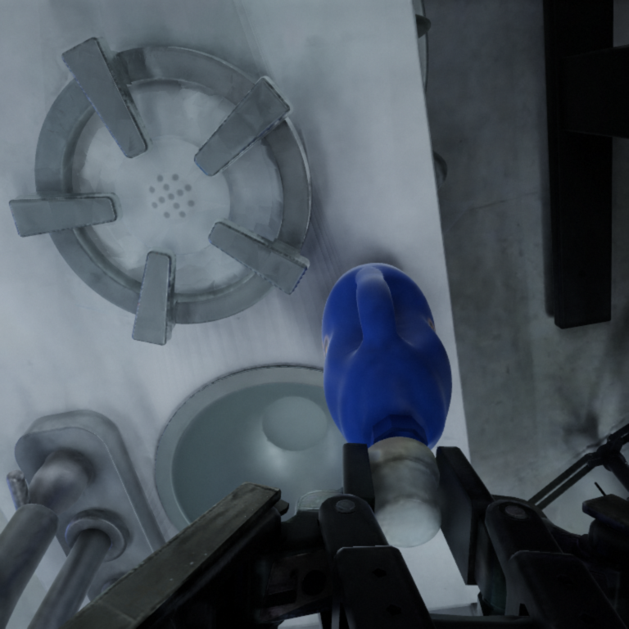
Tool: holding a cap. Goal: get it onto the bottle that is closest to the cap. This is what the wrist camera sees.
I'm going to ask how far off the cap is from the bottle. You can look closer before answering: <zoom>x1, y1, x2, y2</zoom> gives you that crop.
<zoom>290, 340, 500, 550</zoom>
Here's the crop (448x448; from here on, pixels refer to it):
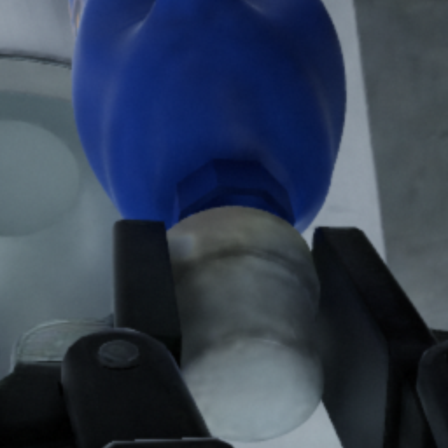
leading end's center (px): (229, 271)
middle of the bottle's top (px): (235, 236)
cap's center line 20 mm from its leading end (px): (246, 371)
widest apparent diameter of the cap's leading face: 168 px
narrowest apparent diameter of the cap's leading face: 132 px
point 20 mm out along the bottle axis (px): (251, 322)
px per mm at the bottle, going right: 6.3
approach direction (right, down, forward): [0.03, -0.39, 0.92]
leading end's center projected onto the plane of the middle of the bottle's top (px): (220, 219)
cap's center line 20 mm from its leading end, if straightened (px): (247, 369)
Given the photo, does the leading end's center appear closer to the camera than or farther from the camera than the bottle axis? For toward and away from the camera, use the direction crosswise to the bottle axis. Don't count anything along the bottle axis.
closer
